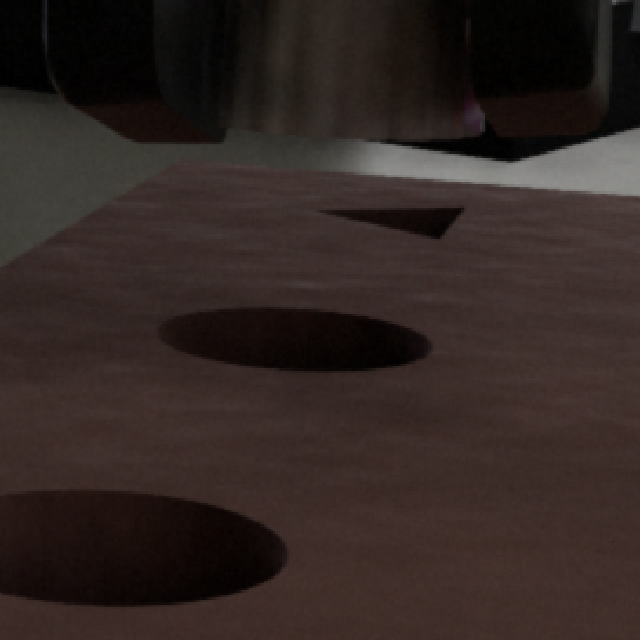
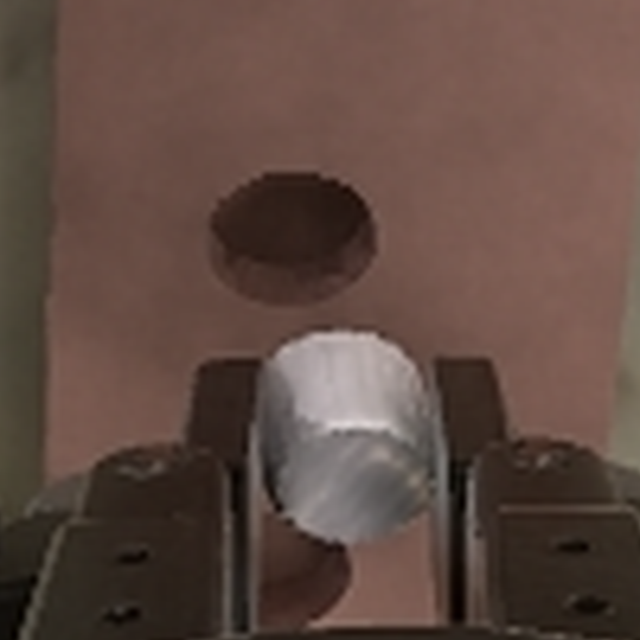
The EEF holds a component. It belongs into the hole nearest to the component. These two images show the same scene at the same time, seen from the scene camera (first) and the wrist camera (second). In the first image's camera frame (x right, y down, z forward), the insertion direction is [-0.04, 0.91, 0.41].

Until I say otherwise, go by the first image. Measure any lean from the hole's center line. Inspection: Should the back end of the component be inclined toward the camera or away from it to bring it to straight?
The back end should be inclined 2.4° toward the camera.
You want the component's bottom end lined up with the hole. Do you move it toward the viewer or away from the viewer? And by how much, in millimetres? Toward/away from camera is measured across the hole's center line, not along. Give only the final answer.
Away, 10.5 mm
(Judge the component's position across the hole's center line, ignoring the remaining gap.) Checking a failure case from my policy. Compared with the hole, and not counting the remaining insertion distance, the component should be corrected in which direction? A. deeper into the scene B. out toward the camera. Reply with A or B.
A
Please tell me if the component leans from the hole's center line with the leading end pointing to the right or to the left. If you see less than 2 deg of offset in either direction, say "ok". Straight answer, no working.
ok
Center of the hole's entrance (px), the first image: (293, 338)
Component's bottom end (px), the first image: (339, 123)
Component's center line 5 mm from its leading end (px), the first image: (343, 43)
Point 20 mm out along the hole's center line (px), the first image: (304, 54)
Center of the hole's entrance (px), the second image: (290, 240)
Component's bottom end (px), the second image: (337, 397)
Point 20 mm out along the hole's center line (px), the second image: (301, 332)
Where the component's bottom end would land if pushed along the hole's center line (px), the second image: (325, 314)
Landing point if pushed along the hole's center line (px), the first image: (328, 378)
